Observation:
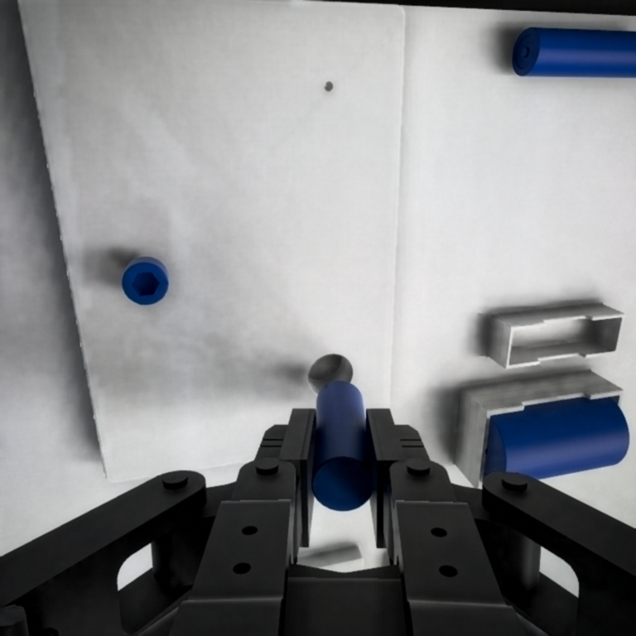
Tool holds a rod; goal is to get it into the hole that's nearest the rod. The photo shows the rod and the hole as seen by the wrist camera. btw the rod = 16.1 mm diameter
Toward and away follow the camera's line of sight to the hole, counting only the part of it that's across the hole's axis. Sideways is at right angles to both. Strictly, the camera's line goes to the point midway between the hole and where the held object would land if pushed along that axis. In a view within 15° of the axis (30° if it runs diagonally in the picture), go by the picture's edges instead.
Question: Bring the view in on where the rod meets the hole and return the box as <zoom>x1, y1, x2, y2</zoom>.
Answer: <zoom>240, 310, 450, 520</zoom>
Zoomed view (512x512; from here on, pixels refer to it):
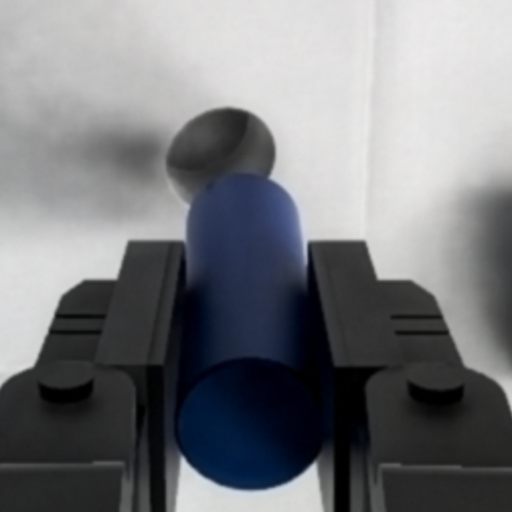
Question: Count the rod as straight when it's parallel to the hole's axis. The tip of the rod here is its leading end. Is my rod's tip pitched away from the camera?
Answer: Yes.
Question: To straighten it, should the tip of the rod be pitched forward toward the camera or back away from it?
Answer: The tip should be pitched forward toward the camera.
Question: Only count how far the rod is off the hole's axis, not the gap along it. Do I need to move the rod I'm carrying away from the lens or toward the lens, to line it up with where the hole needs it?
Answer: I need to move it toward the lens.
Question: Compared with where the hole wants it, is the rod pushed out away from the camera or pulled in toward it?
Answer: Pushed out
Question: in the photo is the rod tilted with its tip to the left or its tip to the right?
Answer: right
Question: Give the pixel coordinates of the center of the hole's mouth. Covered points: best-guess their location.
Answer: [221, 160]
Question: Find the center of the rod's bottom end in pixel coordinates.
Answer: [243, 224]
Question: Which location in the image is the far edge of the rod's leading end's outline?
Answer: [268, 270]
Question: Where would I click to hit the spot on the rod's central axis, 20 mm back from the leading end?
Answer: [245, 292]
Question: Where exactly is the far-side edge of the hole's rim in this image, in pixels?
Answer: [246, 201]
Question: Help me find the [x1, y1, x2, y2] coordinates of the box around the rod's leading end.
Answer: [186, 172, 300, 275]
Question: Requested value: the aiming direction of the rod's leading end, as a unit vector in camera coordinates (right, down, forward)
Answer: [0.03, -0.28, 0.96]
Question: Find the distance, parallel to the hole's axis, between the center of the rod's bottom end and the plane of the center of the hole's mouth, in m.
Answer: 0.0121 m
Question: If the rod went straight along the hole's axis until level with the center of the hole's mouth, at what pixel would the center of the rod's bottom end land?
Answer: [220, 185]
